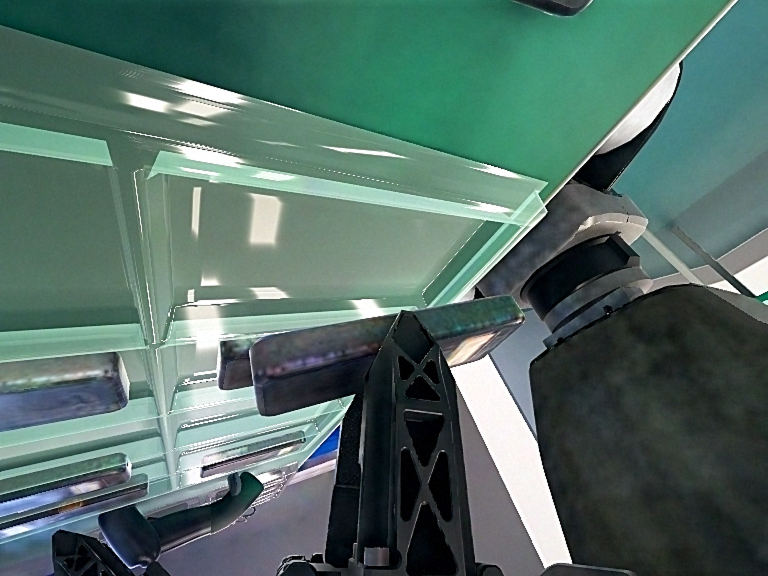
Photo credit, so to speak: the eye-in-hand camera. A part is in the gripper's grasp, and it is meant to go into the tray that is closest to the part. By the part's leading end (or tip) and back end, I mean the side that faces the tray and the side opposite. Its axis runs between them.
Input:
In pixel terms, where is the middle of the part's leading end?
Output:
(390, 336)
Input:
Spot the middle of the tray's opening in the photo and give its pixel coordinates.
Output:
(357, 279)
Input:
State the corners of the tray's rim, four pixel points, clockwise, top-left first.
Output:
(139, 169), (524, 225), (434, 317), (159, 342)
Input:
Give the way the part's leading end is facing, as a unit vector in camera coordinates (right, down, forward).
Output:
[-0.33, -0.79, 0.51]
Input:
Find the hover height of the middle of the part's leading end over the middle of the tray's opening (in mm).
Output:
25 mm
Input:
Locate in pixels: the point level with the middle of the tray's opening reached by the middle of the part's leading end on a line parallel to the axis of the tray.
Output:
(372, 291)
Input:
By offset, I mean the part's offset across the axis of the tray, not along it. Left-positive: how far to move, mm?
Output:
4 mm
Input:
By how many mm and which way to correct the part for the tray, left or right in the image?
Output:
4 mm left
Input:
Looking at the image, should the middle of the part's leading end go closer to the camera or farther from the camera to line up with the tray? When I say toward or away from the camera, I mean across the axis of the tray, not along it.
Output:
closer
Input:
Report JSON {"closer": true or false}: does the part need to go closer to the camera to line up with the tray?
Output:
{"closer": true}
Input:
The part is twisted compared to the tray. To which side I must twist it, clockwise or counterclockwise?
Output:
Clockwise
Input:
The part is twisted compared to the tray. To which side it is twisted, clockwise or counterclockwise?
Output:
Counterclockwise
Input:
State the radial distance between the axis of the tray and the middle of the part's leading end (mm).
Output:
15 mm
